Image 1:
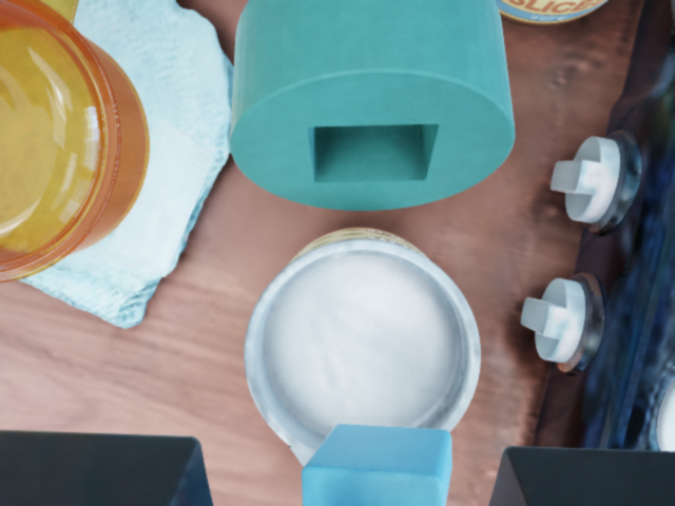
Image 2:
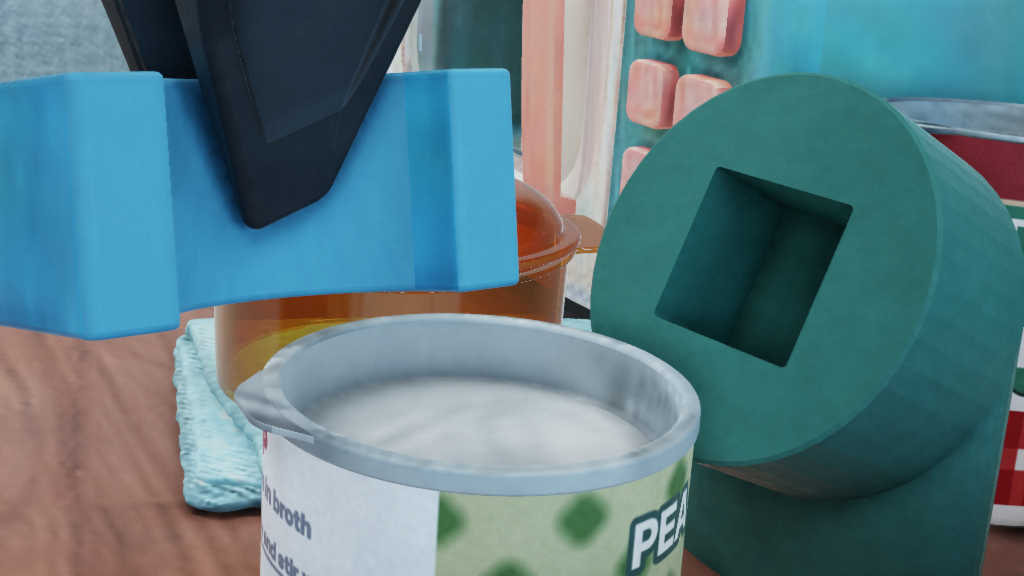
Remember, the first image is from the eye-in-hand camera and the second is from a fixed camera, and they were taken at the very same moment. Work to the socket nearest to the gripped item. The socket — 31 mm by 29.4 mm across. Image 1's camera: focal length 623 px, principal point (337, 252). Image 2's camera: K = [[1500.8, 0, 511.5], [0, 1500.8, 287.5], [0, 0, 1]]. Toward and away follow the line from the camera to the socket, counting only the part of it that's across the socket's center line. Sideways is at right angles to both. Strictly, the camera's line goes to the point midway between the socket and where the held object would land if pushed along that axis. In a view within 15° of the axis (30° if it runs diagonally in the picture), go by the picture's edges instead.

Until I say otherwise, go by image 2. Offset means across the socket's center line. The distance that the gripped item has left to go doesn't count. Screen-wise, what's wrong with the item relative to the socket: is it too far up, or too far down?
It's too far down on the screen.

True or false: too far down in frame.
True

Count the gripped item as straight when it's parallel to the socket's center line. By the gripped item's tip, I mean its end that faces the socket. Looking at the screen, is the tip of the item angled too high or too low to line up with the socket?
Too high

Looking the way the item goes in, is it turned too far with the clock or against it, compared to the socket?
Against it

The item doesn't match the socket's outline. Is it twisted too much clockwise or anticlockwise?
anticlockwise
